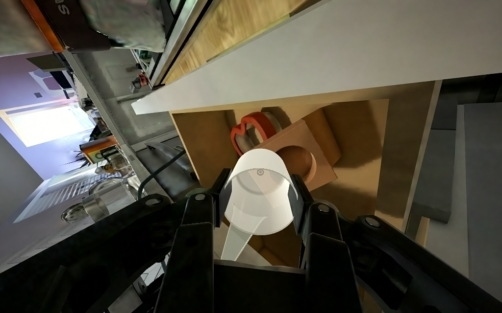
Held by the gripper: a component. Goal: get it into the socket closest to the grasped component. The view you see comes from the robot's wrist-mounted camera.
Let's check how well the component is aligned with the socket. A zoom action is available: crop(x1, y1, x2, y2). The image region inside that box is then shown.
crop(150, 80, 340, 270)
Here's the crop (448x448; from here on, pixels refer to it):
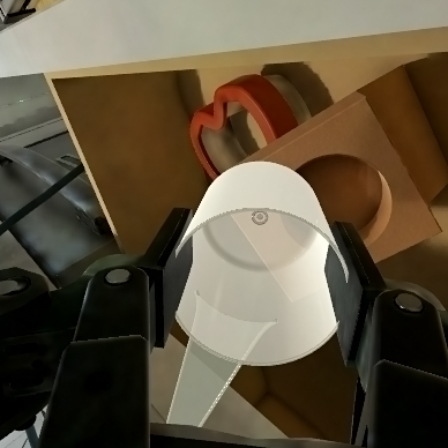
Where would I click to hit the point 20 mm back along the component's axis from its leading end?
x=259, y=241
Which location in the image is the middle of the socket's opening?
x=334, y=207
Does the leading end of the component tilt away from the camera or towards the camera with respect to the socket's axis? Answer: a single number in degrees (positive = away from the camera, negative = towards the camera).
-1
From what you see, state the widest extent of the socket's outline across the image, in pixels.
113
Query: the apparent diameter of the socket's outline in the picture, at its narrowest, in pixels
101
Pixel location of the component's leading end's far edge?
x=264, y=267
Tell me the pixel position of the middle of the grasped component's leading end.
x=259, y=216
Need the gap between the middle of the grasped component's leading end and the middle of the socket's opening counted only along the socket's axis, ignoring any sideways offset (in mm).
23.9
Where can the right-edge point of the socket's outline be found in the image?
x=391, y=204
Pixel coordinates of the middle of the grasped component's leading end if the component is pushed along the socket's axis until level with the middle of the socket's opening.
x=263, y=194
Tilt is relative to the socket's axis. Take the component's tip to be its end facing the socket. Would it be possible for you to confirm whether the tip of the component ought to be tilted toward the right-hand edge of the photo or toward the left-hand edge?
It ought to be tilted toward the right-hand edge.
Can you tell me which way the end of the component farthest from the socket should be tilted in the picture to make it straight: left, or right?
Left
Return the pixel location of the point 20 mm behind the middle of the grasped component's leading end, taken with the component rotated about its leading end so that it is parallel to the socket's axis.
x=255, y=240
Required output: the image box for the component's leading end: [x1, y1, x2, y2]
[202, 160, 318, 267]
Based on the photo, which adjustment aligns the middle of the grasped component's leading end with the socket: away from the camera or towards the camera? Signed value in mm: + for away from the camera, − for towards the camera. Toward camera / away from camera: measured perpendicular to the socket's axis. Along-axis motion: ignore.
7.6
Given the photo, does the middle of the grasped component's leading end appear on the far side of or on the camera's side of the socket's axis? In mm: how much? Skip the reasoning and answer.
7.6 mm to the camera's side
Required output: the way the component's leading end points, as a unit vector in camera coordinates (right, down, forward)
[0.07, -0.31, 0.95]
